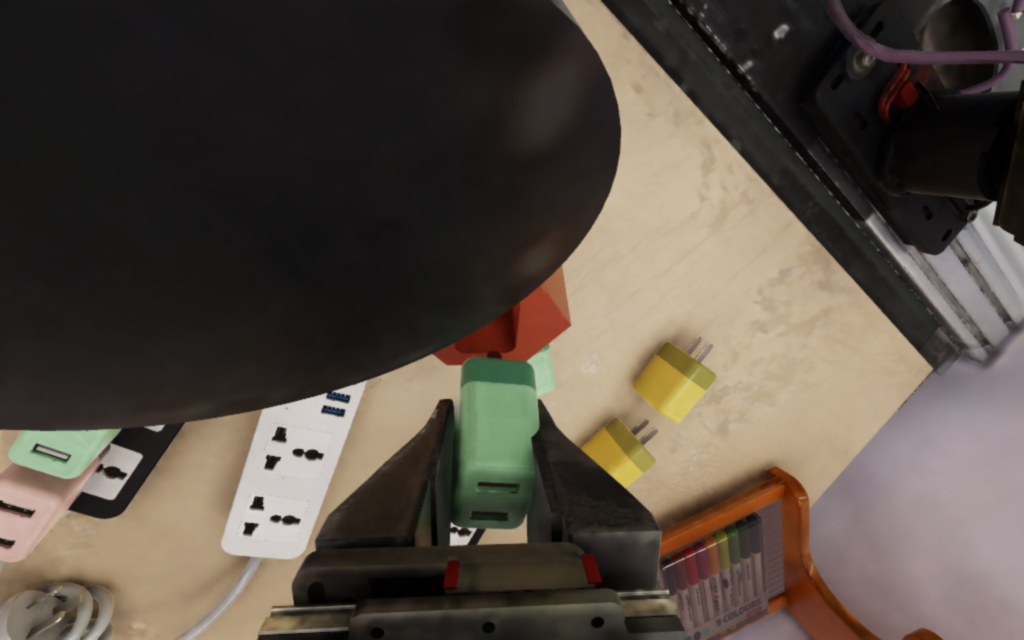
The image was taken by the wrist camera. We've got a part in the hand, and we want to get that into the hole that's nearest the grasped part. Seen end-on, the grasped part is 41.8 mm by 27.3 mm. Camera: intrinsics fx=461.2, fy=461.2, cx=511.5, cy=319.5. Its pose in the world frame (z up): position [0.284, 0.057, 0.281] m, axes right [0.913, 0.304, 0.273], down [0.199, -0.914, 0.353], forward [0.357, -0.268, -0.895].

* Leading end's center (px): (491, 362)
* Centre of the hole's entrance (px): (485, 327)
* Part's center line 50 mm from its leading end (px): (493, 469)
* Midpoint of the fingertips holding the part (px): (491, 433)
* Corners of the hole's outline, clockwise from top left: (450, 297), (521, 296), (515, 352), (455, 353)
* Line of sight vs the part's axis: 45.9°
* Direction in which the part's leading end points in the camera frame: [-0.04, -0.65, 0.76]
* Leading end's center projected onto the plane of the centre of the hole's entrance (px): (490, 332)

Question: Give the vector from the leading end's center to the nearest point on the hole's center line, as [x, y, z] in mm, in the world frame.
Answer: [-3.4, 2.2, 1.5]

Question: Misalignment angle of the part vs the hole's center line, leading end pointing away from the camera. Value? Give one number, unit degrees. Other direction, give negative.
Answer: 13.7

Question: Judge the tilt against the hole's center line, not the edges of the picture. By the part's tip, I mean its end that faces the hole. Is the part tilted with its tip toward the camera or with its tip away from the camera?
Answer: It's tilted 13.7° with its tip away from the camera.

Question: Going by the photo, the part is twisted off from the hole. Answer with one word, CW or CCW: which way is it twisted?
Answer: CW

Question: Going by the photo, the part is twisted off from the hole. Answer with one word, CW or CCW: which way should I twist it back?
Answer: CCW

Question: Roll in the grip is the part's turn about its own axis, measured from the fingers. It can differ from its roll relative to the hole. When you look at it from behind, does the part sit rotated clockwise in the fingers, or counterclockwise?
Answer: clockwise

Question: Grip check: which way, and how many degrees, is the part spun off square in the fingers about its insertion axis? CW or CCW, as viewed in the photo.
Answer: CW 9.0°

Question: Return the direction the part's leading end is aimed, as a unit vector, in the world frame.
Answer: [0.10, 0.38, -0.92]

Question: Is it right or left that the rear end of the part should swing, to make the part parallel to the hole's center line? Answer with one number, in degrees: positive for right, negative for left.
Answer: 0.7

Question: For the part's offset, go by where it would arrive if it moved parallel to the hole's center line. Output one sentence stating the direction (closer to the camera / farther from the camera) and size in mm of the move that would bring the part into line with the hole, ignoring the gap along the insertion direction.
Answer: Move it 3.7 mm closer to the camera.

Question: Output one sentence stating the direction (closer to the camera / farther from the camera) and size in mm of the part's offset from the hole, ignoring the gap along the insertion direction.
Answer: The part is 3.7 mm farther from the camera.

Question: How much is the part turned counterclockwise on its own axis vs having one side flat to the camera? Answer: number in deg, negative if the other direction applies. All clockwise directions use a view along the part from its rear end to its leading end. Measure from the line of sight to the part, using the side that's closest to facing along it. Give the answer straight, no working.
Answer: -8.8

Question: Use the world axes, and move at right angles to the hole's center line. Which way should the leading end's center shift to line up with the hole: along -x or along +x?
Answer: -x
